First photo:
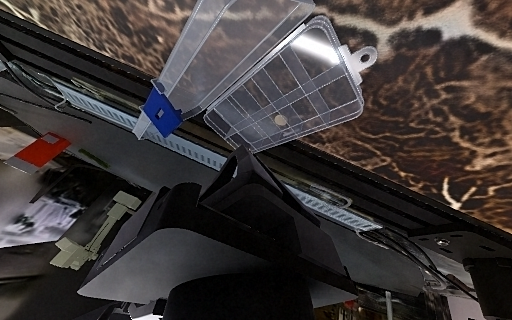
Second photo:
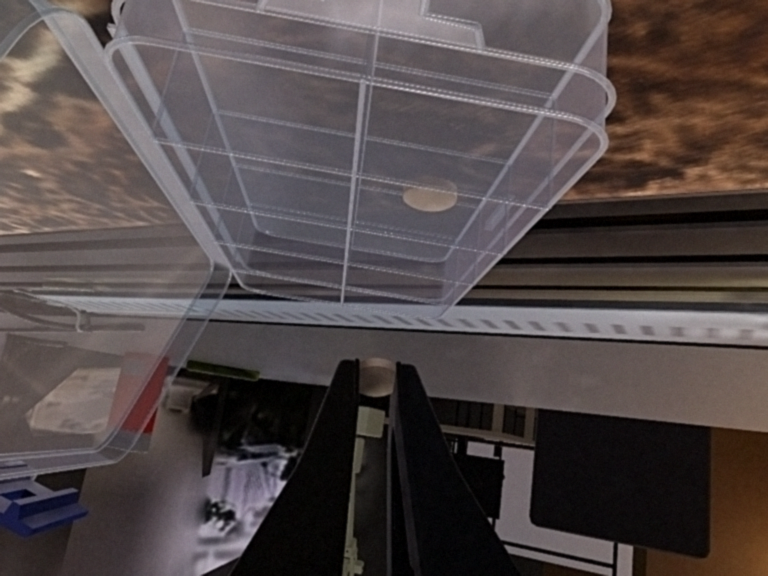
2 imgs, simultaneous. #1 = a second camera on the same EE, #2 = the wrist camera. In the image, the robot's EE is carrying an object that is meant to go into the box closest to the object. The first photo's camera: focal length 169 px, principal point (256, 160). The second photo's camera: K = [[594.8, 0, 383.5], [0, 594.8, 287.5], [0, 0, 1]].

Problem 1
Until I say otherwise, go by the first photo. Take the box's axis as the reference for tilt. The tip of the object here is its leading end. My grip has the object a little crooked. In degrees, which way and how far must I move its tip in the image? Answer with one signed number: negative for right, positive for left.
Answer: -19°
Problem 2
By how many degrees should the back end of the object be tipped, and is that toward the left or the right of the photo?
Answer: 19°, toward the left.
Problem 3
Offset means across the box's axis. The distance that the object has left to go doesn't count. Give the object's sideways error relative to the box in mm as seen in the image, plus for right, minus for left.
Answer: -3.7 mm
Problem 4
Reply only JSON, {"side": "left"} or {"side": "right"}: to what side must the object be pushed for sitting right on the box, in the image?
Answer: {"side": "right"}
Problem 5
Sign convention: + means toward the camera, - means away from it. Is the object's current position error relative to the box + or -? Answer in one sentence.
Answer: The error is +.
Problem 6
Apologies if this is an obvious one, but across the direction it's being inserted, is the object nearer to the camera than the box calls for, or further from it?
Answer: nearer
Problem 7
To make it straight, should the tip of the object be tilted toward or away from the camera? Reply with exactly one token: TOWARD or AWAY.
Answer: TOWARD
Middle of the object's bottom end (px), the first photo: (245, 153)
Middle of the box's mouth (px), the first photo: (257, 138)
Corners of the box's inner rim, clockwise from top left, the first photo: (238, 131), (255, 122), (276, 145), (258, 151)
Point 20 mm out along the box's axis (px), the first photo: (249, 154)
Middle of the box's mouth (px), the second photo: (403, 286)
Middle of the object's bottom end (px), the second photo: (375, 369)
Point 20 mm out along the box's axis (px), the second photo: (393, 363)
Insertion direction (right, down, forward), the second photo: [0.14, -0.96, 0.24]
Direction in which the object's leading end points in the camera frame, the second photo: [0.00, -0.69, 0.72]
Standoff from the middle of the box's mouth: 0.0221 m
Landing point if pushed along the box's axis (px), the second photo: (388, 284)
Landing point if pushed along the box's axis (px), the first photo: (254, 135)
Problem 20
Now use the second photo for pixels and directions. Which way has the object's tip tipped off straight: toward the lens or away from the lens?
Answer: Away from the lens, by 33°.
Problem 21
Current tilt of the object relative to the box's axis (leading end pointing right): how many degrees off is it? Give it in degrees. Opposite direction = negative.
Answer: -7
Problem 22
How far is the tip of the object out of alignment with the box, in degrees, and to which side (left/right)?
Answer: 7 degrees, left
